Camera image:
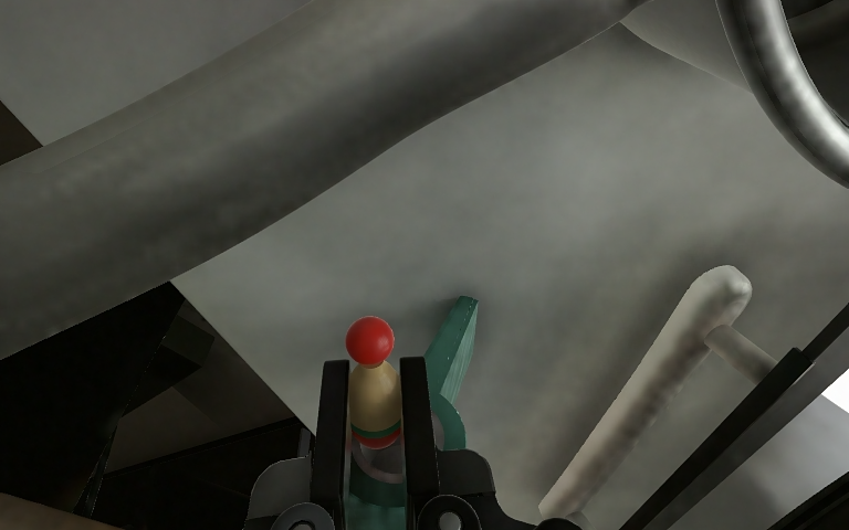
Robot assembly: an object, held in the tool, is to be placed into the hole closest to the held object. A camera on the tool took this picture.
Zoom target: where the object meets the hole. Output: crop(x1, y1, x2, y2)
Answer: crop(220, 280, 470, 530)
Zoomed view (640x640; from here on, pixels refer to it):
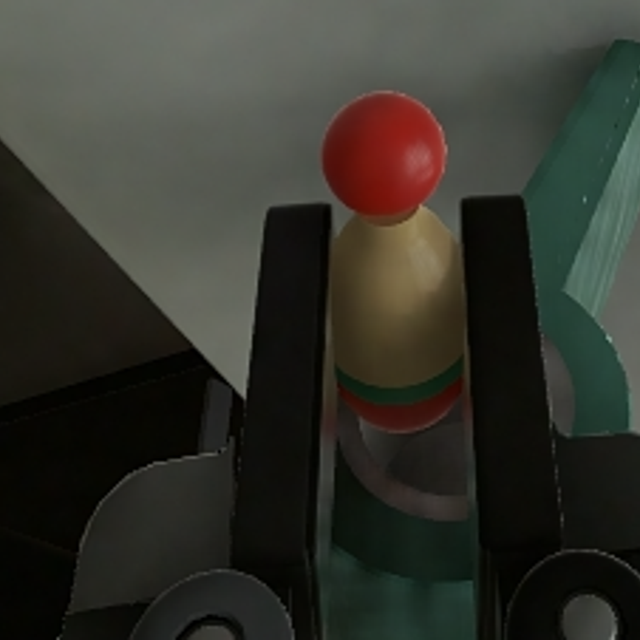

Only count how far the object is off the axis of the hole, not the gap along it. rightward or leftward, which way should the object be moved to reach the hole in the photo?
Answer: rightward

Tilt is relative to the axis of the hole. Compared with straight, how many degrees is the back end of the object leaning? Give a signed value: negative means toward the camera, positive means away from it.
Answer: +2°

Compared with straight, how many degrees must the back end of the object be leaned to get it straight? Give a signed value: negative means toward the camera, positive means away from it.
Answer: -2°
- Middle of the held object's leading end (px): [405, 385]
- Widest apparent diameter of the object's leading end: 119 px
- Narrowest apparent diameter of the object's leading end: 102 px
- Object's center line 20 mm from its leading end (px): [393, 263]
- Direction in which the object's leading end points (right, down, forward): [0.00, 0.83, 0.56]
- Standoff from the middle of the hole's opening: 5 mm
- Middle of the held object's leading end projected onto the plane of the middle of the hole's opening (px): [407, 409]
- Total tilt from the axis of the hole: 2°
